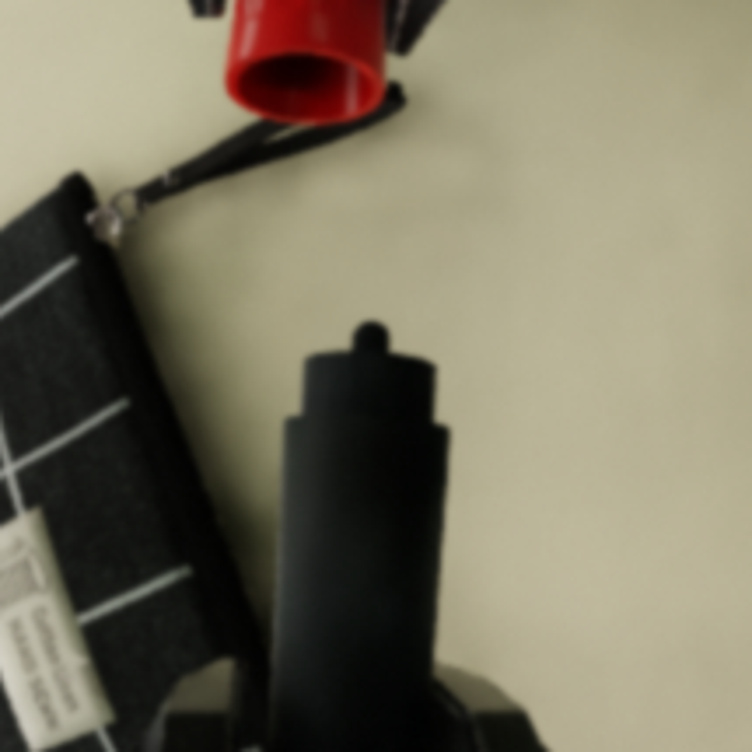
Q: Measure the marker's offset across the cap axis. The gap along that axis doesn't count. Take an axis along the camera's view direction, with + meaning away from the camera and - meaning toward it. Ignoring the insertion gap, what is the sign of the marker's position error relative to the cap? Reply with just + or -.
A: +
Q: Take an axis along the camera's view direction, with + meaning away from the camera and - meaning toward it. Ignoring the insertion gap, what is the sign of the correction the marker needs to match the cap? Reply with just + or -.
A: -
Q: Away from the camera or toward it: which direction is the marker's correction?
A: Toward the camera.
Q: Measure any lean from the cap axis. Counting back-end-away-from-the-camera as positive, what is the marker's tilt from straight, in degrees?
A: 2 degrees
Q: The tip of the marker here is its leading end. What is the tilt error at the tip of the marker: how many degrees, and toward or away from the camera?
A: 2° toward the camera
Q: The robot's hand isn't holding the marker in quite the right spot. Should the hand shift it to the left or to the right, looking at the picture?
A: It should shift it to the left.
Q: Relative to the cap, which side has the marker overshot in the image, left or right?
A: Right
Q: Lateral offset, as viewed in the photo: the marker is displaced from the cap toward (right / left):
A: Right
